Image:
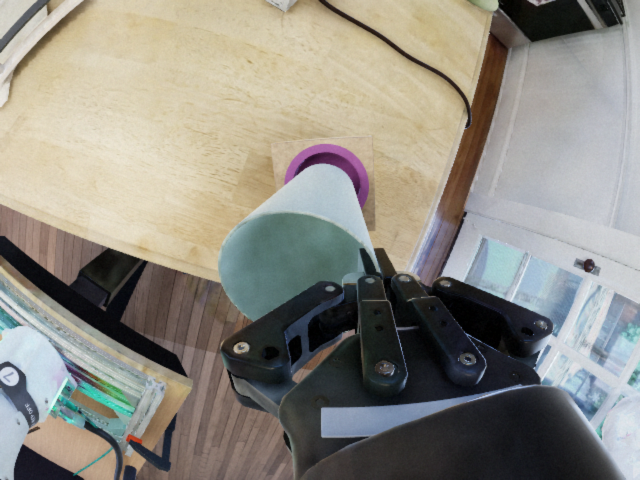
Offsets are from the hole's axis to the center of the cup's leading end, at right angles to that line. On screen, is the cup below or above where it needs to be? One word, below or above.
below

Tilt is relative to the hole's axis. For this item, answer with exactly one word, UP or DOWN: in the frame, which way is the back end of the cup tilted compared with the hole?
DOWN

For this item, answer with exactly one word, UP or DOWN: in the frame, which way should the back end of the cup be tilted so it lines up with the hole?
UP
